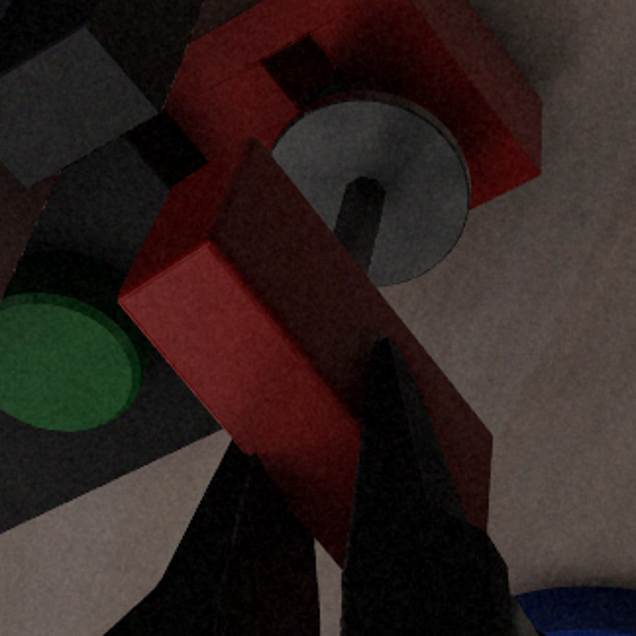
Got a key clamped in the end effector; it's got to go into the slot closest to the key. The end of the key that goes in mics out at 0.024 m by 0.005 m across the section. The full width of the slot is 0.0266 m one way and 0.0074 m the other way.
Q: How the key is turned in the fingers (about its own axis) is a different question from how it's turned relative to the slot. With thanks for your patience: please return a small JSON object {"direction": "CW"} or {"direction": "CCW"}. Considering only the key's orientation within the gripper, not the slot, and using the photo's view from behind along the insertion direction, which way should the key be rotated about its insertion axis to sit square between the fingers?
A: {"direction": "CW"}
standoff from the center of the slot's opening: 3.7 mm
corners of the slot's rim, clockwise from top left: [263, 61], [310, 35], [424, 180], [378, 204]
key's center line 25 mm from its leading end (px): [355, 232]
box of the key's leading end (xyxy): [311, 68, 442, 220]
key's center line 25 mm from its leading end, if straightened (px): [358, 262]
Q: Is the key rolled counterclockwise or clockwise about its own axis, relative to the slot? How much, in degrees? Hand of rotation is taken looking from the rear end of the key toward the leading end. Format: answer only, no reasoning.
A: 2° counterclockwise
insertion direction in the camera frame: [0.10, -0.49, 0.87]
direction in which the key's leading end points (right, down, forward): [0.11, -0.33, 0.94]
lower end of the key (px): [377, 145]
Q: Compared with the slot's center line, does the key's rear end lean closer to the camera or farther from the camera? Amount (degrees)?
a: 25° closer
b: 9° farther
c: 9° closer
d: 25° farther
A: c
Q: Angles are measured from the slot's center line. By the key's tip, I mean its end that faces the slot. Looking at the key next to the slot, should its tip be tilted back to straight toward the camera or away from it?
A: Its tip should be tilted back toward the camera.
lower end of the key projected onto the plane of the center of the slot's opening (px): [380, 130]
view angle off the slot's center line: 34°
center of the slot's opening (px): [345, 122]
